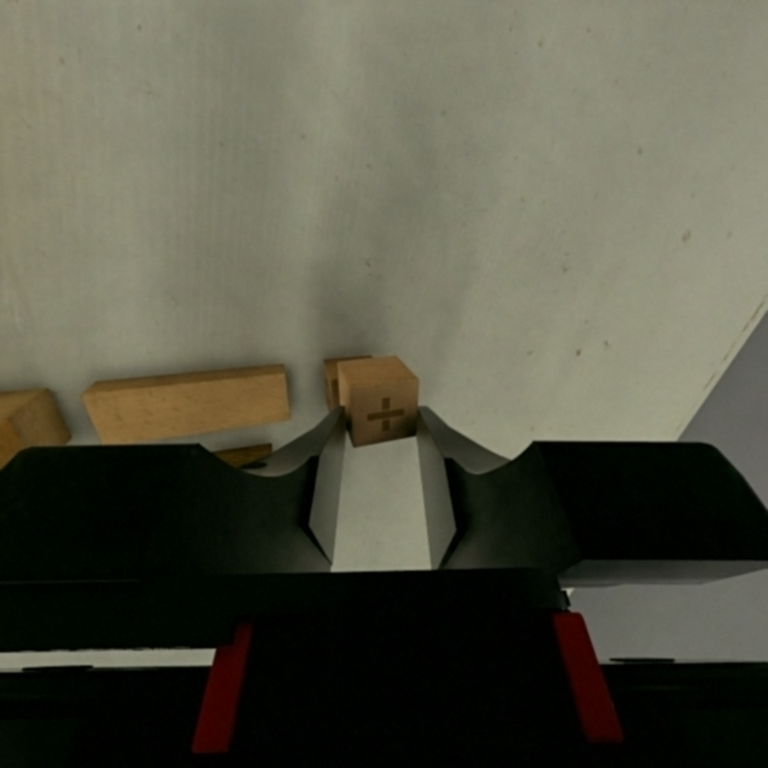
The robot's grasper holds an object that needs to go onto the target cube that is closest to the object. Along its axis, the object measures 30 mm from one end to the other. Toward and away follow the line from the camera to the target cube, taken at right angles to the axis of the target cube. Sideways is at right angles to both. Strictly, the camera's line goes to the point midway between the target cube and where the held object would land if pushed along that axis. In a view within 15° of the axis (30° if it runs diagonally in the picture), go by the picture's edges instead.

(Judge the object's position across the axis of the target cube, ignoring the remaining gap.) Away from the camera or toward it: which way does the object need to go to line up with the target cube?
away

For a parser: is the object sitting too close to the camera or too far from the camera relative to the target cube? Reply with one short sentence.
It is too close to the camera.

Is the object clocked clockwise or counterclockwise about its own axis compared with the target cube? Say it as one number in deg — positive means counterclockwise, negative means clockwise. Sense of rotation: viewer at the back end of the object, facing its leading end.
2

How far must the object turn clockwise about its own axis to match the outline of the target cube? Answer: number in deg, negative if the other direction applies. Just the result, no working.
2

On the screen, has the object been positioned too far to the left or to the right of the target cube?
It has been positioned too far to the right.
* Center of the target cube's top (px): (359, 401)
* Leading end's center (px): (368, 385)
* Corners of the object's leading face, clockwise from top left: (336, 361), (396, 354), (395, 406), (340, 414)
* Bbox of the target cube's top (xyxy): [330, 373, 386, 428]
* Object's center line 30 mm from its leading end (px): (385, 414)
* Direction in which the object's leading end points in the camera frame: [-0.30, -0.42, 0.86]
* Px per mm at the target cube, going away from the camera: 1.6
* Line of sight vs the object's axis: 29°
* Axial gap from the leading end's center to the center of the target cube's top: 8.7 mm
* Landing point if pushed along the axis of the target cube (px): (363, 378)
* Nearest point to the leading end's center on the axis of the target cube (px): (363, 409)
